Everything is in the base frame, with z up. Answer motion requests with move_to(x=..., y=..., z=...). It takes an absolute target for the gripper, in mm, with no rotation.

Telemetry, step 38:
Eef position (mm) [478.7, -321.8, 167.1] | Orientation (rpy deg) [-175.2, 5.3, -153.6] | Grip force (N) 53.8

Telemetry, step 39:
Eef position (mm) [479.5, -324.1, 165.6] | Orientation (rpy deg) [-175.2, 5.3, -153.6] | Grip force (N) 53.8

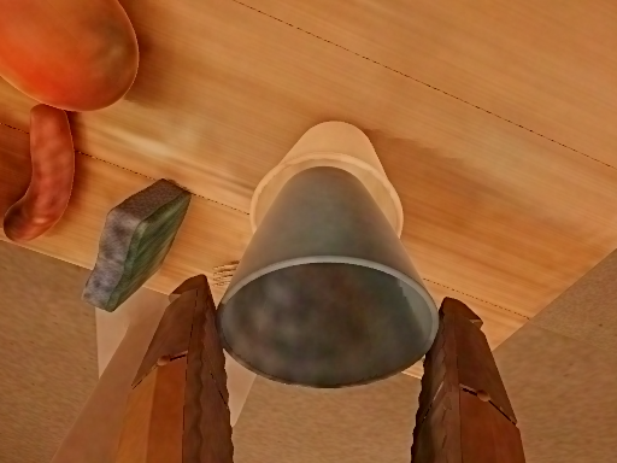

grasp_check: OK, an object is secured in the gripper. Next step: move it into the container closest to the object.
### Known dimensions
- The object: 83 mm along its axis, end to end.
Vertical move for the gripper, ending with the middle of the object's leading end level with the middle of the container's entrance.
move_to(x=479.5, y=-324.1, z=161.2)
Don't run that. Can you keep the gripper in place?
move_to(x=479.5, y=-324.1, z=165.6)
